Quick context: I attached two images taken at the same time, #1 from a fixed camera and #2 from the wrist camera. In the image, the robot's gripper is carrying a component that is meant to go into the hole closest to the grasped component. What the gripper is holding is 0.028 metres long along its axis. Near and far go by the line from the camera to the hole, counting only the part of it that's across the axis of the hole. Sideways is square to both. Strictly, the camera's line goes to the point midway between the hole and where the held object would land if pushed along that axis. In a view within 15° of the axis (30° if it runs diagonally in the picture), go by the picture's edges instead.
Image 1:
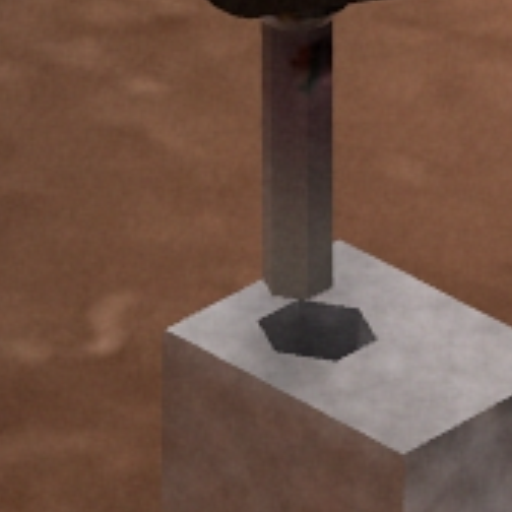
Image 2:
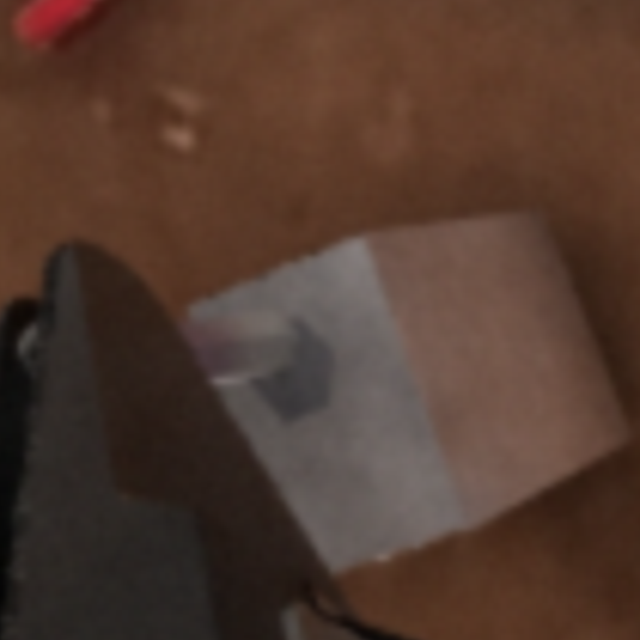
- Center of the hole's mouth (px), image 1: [317, 330]
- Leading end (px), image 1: [298, 283]
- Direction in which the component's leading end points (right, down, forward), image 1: [-0.01, 0.90, 0.44]
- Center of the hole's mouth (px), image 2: [291, 367]
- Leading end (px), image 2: [270, 343]
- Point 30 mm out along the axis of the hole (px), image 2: [73, 426]
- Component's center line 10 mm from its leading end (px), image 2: [204, 352]
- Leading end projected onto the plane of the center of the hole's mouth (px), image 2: [285, 339]
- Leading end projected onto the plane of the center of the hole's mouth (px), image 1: [297, 316]
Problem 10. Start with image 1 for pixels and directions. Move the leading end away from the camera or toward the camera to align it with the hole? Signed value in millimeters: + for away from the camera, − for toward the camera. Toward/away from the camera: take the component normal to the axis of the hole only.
-1.6
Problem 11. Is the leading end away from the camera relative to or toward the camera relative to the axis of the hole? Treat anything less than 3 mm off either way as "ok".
ok
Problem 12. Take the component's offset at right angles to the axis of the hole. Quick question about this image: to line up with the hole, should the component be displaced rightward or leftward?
It should be displaced rightward.
